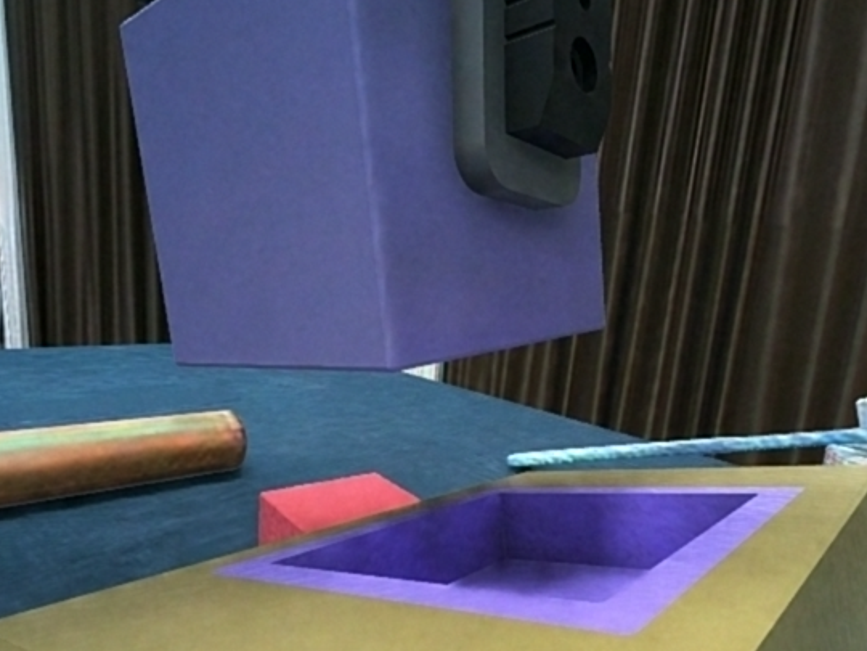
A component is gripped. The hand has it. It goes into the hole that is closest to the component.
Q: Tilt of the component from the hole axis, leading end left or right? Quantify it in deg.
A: Left, 1°
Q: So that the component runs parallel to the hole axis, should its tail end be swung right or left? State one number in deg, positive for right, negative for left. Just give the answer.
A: -1
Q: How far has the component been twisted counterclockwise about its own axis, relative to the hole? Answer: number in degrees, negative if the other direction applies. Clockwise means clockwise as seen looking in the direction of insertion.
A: -1
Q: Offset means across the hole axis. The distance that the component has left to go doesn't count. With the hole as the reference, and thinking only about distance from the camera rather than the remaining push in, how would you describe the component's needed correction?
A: Closer to the camera
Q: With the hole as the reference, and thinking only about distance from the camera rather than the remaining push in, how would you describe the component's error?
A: Further from the camera than the target
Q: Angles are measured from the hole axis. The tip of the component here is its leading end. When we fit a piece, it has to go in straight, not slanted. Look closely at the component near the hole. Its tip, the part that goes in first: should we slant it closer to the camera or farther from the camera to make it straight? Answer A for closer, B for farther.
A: A
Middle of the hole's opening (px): [529, 526]
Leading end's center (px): [400, 346]
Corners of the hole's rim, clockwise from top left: [268, 563], [498, 492], [759, 493], [601, 603]
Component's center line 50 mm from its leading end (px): [366, 21]
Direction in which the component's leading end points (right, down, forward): [0.07, 0.98, 0.16]
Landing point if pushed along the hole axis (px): [419, 521]
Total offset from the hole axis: 22.5 mm
